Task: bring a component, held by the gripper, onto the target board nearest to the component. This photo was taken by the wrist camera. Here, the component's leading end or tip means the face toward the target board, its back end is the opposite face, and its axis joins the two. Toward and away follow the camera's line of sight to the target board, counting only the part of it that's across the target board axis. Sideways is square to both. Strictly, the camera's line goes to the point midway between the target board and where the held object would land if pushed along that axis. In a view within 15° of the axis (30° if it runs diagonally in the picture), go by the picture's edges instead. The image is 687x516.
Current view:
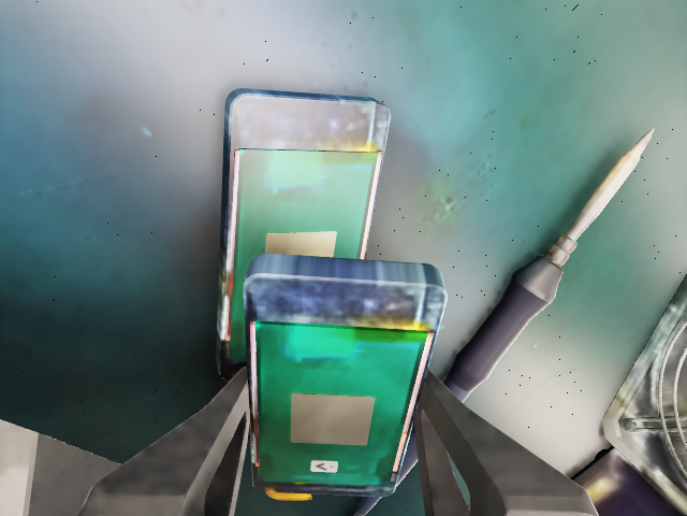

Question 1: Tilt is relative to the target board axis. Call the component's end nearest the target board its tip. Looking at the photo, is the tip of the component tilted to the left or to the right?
To the right.
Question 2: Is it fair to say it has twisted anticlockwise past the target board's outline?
Yes
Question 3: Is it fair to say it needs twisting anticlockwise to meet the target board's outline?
No
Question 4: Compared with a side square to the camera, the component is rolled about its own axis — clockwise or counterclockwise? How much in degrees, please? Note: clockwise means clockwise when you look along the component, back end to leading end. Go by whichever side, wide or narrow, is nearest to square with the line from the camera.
3 degrees clockwise
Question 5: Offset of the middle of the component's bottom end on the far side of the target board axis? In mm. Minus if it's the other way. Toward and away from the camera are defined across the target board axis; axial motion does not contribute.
28
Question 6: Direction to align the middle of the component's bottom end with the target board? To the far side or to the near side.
Near side
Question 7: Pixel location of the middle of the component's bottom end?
[333, 379]
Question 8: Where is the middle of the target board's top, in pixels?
[301, 262]
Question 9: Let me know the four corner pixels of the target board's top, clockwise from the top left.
[234, 148], [383, 151], [350, 346], [225, 364]
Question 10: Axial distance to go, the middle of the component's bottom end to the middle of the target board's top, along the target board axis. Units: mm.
32 mm
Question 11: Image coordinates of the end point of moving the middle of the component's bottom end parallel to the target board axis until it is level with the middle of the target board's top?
[304, 327]
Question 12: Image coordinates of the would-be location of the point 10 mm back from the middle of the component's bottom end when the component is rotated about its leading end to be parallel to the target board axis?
[344, 398]
